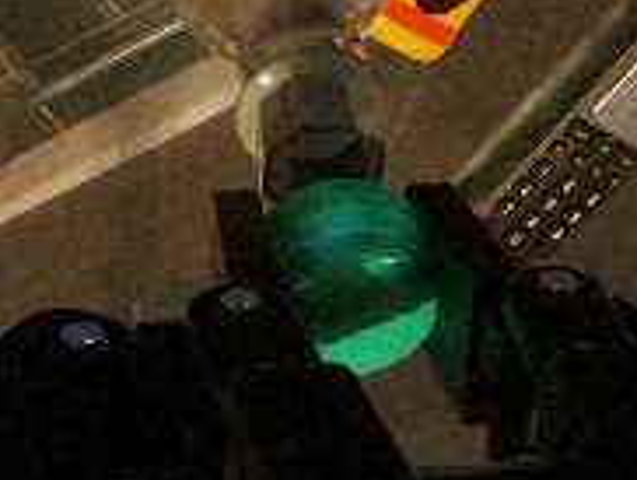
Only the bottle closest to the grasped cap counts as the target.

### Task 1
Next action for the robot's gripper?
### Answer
Move the grasped cap 3 mm towards the camera. Then guide it straight on.

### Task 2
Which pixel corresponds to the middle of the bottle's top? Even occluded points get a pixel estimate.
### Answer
x=323, y=173

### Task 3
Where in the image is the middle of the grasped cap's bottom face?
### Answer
x=336, y=241

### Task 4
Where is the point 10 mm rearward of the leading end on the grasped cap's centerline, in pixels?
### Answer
x=346, y=288

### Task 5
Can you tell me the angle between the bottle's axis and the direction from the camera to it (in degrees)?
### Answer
42

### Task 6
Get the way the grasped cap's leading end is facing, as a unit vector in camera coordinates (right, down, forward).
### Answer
[0.01, -0.59, 0.81]

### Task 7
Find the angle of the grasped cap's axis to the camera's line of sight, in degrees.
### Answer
45

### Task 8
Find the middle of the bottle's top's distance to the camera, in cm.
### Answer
17.0 cm

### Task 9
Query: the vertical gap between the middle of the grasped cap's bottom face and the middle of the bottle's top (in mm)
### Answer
12

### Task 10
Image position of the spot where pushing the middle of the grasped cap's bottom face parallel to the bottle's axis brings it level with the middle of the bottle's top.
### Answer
x=326, y=187

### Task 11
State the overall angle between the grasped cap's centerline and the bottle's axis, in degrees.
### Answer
2
